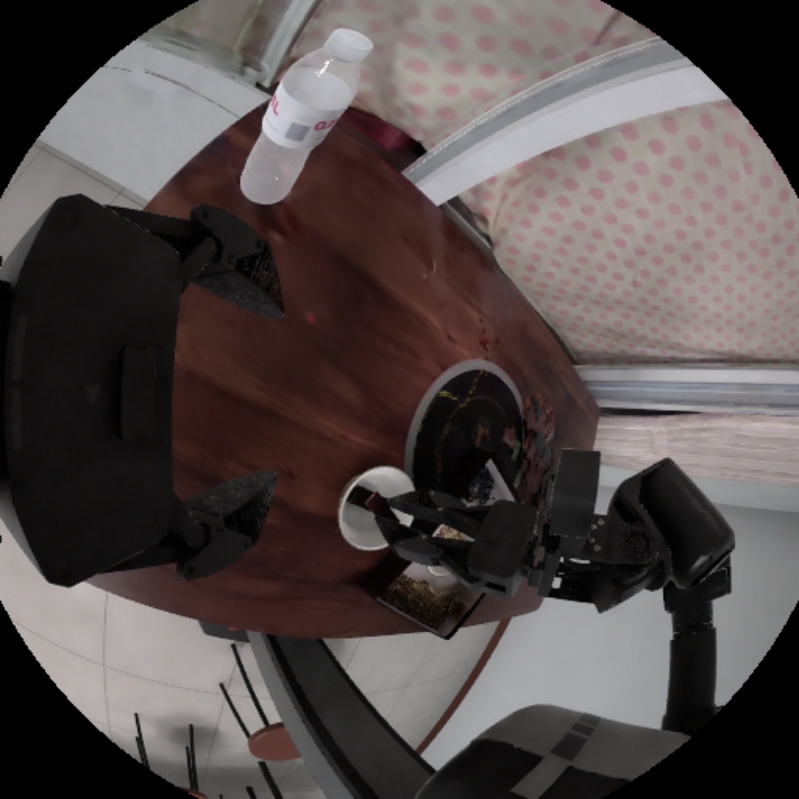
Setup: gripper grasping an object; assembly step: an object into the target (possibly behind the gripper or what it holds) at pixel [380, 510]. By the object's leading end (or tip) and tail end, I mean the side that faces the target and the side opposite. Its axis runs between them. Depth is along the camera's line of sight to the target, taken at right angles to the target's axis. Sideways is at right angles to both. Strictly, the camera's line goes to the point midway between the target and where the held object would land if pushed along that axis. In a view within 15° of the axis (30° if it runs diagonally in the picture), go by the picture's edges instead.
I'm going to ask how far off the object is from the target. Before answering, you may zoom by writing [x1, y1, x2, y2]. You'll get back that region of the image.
[290, 430, 450, 590]
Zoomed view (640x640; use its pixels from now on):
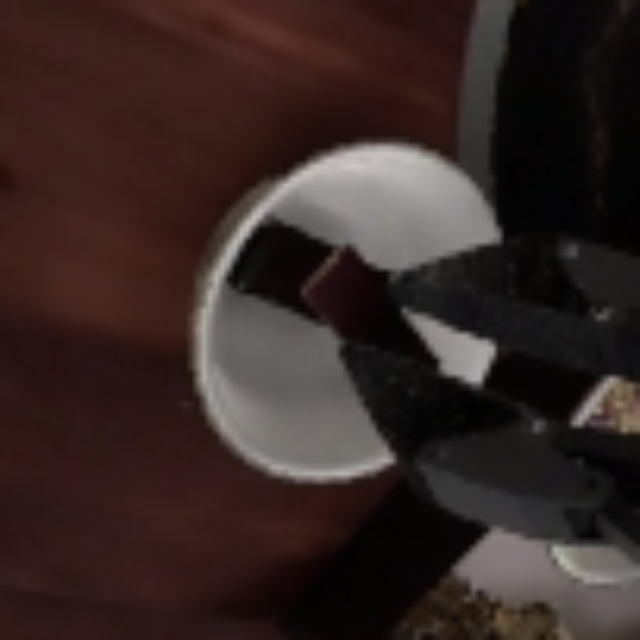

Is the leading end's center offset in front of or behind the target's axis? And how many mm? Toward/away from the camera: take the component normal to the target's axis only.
Hard to tell from this view: somewhere between 3.0 mm in front and 8.0 mm behind. A closer look or another angle would help.

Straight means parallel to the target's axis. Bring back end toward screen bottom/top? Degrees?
Toward screen bottom, 16°

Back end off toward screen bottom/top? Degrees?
Toward screen top, 16°

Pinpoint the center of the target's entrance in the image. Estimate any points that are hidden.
(361, 319)

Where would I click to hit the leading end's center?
(371, 328)

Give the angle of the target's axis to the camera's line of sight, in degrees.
38

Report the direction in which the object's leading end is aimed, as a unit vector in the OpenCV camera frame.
[-0.65, 0.22, 0.73]

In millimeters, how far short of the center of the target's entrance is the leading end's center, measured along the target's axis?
Hard to tell at this size: roughly 0 to 37 mm. A closer look would help.

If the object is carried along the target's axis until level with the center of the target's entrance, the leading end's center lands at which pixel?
(357, 320)
